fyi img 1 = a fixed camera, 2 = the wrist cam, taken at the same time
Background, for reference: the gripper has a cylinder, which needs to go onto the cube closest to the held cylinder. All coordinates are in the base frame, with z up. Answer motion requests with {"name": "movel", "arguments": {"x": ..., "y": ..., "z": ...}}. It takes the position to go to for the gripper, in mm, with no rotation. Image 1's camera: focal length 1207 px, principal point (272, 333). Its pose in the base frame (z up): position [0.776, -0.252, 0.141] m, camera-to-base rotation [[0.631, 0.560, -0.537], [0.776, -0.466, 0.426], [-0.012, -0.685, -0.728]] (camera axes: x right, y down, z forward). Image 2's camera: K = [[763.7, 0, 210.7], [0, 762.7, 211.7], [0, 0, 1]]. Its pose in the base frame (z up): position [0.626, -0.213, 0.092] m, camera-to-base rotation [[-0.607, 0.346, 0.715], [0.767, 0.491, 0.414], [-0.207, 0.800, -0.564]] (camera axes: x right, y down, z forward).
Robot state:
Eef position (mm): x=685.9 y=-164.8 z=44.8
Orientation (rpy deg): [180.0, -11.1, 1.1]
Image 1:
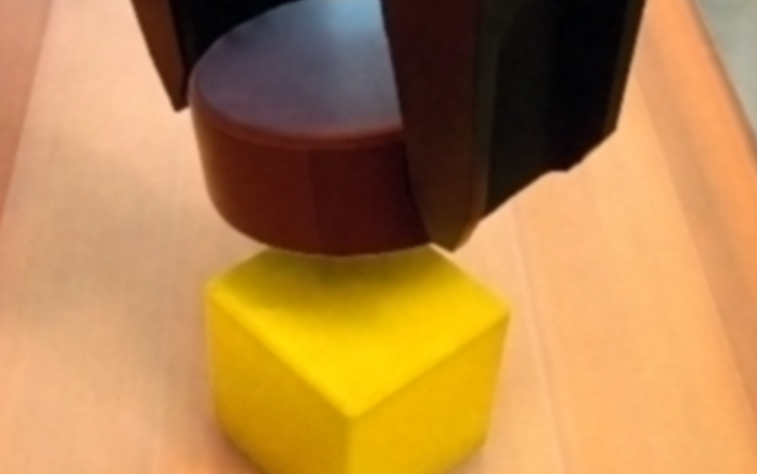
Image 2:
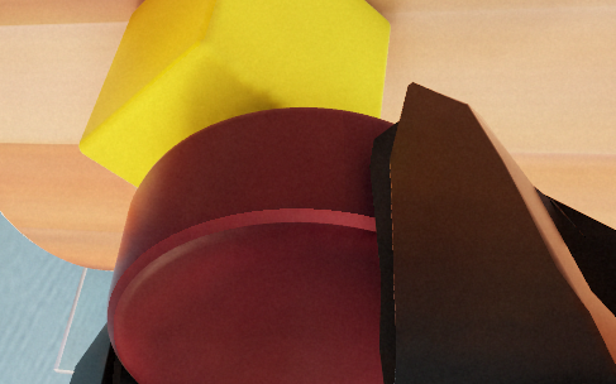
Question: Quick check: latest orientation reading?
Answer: [180.0, -11.1, 1.1]
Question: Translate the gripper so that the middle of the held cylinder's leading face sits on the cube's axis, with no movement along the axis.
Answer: {"name": "movel", "arguments": {"x": 694.6, "y": -173.9, "z": 44.8}}
